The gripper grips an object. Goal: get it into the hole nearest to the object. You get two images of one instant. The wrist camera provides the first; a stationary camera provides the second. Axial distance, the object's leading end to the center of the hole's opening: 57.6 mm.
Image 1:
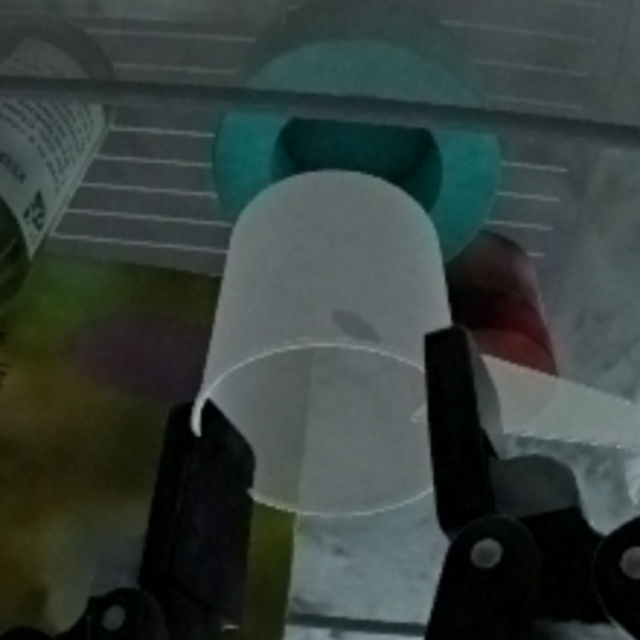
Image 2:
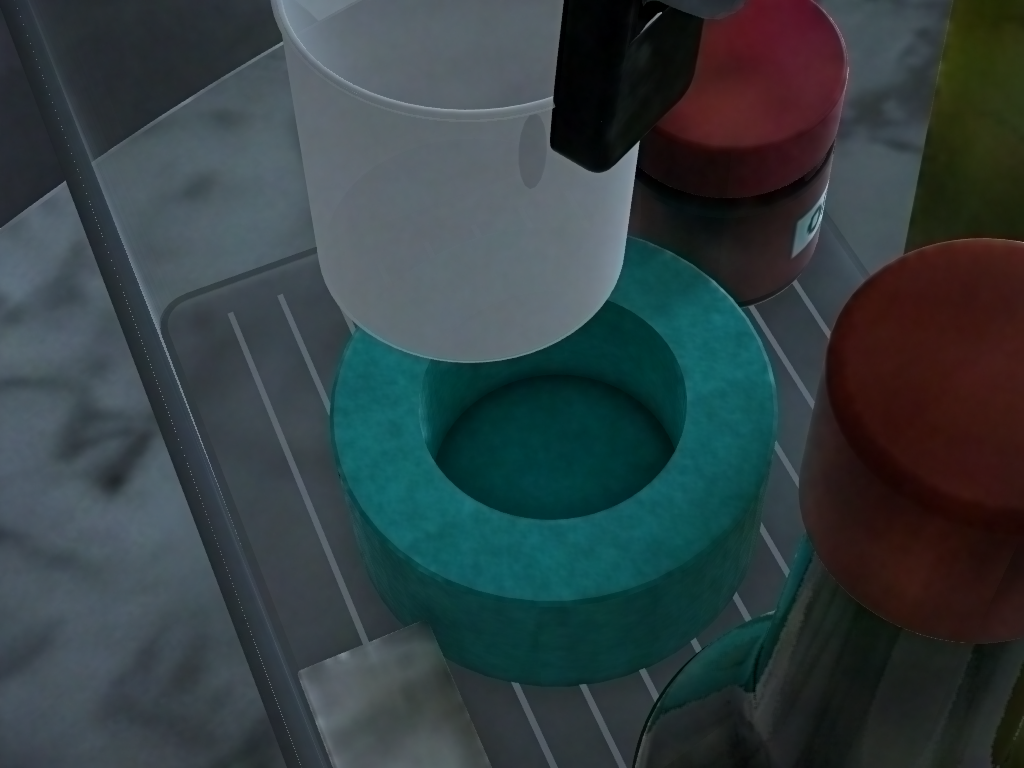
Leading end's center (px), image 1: (334, 255)
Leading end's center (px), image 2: (471, 244)
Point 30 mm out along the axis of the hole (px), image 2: (548, 301)
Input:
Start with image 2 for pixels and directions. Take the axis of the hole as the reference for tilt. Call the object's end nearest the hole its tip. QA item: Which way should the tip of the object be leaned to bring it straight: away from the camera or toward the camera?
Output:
The tip should be leaned 3° away from the camera.
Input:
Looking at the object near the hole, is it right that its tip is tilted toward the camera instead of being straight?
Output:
Yes
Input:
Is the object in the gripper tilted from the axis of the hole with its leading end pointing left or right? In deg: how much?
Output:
Left, 3°
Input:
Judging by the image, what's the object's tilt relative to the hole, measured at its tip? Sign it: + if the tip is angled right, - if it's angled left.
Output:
-3°
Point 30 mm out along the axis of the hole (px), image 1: (353, 235)
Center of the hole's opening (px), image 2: (552, 400)
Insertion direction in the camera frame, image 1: [0.14, -0.58, 0.80]
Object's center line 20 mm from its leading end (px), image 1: (332, 321)
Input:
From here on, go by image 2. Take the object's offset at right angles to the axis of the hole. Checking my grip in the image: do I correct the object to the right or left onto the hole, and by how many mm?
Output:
Right, 10.9 mm
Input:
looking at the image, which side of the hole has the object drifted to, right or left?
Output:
left
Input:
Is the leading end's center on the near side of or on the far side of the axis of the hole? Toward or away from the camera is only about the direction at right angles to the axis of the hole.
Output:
Near side
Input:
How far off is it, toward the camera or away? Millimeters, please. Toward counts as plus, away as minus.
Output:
+8.6 mm
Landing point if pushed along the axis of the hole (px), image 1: (343, 129)
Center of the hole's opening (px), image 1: (355, 173)
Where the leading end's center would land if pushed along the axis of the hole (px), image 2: (493, 446)
